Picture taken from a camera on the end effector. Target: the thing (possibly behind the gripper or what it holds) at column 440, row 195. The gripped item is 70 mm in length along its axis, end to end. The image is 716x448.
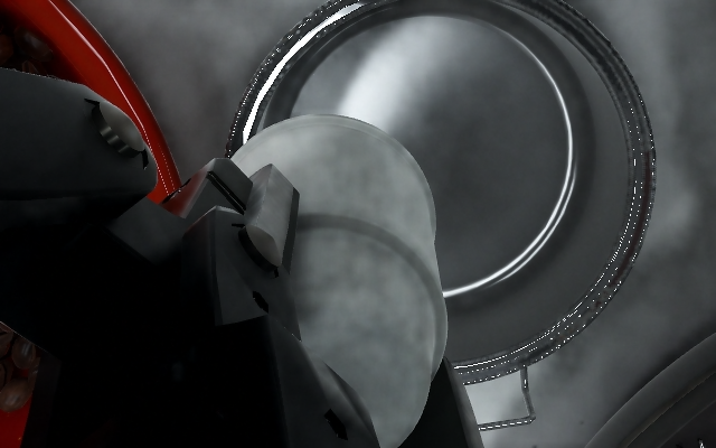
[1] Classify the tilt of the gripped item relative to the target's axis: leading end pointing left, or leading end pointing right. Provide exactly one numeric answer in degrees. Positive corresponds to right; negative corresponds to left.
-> -1
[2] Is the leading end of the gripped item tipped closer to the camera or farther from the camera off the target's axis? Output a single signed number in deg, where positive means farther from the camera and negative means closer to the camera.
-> -1
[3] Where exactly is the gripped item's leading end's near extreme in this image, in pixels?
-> (300, 114)
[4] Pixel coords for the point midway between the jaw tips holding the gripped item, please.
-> (314, 305)
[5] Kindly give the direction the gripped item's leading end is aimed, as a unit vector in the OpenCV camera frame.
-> [-0.04, -0.32, 0.95]
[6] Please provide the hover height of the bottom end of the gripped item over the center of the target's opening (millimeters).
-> 20.3
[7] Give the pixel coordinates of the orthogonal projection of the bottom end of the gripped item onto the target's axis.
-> (451, 222)
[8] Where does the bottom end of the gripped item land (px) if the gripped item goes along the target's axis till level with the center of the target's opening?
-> (324, 196)
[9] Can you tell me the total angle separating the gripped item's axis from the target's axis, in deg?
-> 1
